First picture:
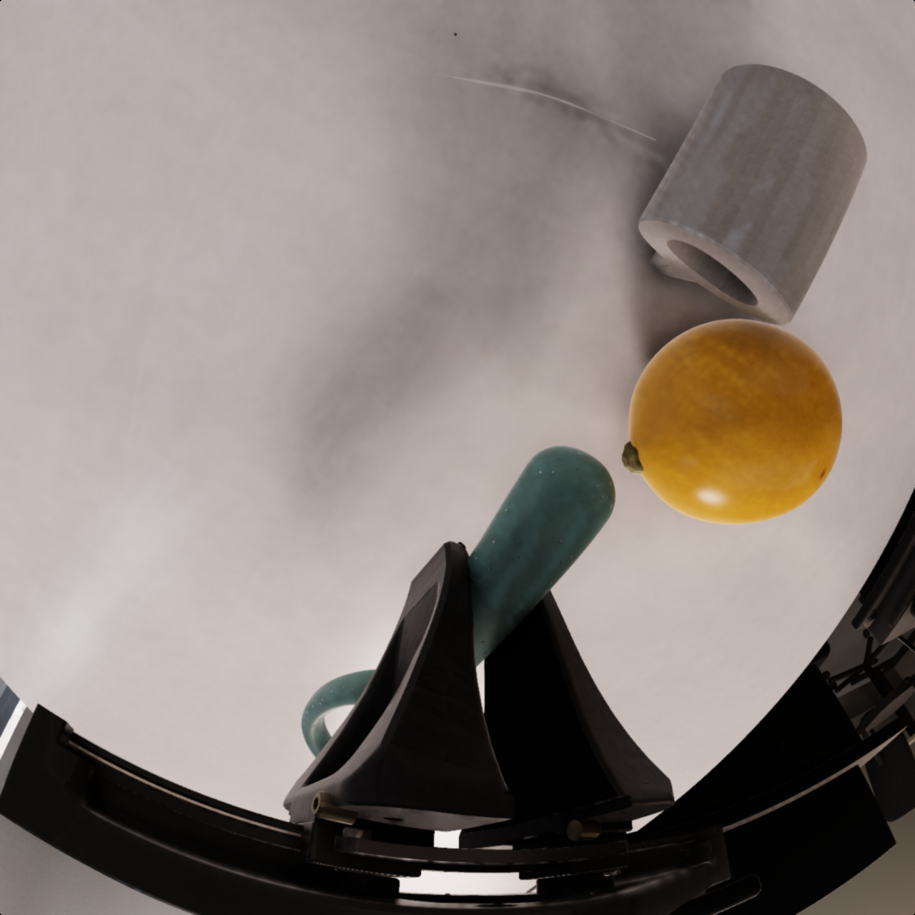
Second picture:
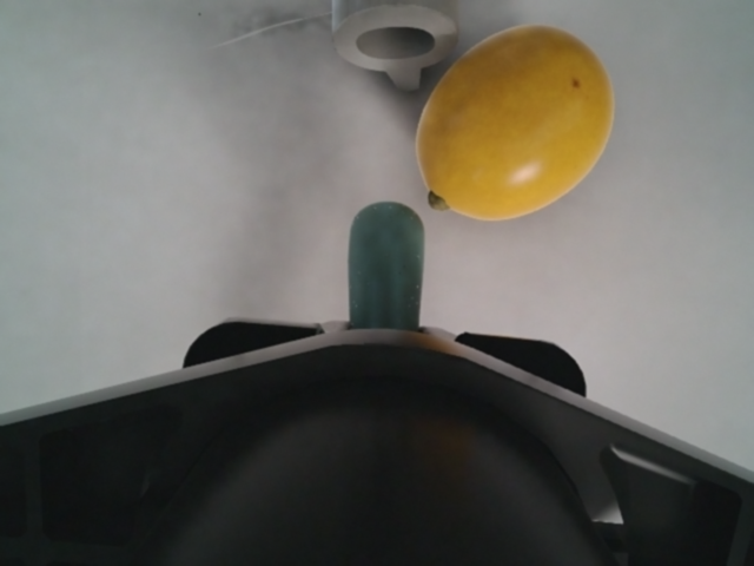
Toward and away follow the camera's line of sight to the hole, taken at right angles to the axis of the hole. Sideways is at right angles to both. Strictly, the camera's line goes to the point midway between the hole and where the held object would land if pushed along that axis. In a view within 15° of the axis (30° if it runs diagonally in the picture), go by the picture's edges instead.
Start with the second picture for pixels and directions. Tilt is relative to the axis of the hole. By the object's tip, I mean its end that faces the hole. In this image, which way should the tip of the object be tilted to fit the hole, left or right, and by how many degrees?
Left, 3.5 degrees

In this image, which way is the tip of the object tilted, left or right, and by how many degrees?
Right, 3.5 degrees

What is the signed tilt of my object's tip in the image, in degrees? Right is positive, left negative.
3.5°

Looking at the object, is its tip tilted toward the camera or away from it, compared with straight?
away

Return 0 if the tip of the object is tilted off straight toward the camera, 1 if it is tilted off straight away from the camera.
1

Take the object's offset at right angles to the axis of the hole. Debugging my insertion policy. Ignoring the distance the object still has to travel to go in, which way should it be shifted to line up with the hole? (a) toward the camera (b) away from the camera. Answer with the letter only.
b

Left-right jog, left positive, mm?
-2.0 mm

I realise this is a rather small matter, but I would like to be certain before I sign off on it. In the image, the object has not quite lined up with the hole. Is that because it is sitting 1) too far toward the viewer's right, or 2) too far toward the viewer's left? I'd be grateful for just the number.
2
